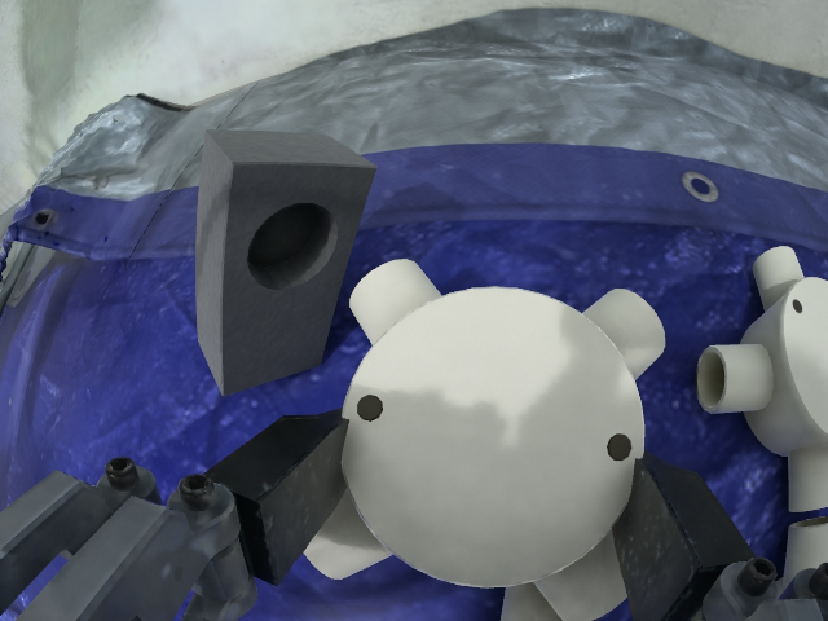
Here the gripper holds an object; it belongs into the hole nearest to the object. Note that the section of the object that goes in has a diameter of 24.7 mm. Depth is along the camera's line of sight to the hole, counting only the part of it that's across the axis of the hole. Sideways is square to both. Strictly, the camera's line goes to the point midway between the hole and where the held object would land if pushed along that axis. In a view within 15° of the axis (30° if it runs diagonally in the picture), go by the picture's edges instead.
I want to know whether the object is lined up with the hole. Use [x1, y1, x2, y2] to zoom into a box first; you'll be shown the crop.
[160, 70, 650, 560]
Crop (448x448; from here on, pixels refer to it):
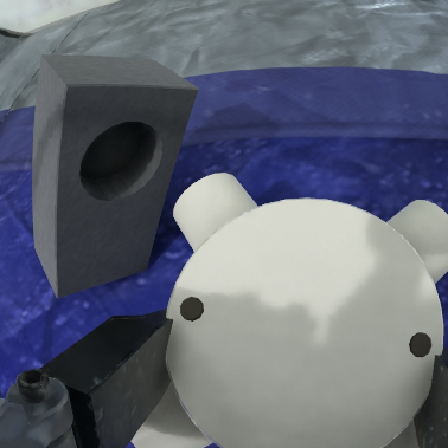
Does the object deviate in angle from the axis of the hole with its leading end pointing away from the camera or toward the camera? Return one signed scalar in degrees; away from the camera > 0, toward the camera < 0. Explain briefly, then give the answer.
If it were straight, the object would be seen about 56° from end-on
It's seen about 60° from end-on
Its tail end leans 60 - 56 = 4° away from the camera, so its leading end points toward the camera
Answer: -4
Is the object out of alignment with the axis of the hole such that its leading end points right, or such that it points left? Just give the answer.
Right
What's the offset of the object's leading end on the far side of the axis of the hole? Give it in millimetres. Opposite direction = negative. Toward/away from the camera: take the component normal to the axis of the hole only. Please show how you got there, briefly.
Leading end at [205, 199], hole at [122, 163]
Gap along the axis ≈ 18.9 mm
Pushed straight in, it lands at [175, 169]
Its miss has a component of 39.8 px away from the camera
Scale that way ≈ 2.0 px/mm
Offset = 39.8 / 2.0 = 19.9 mm
Answer: 19.9
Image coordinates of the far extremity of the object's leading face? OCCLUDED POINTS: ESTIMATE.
[216, 212]
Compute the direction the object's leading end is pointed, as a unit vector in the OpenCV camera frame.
[-0.53, -0.74, 0.42]
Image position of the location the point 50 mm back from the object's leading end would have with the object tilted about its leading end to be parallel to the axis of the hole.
[313, 305]
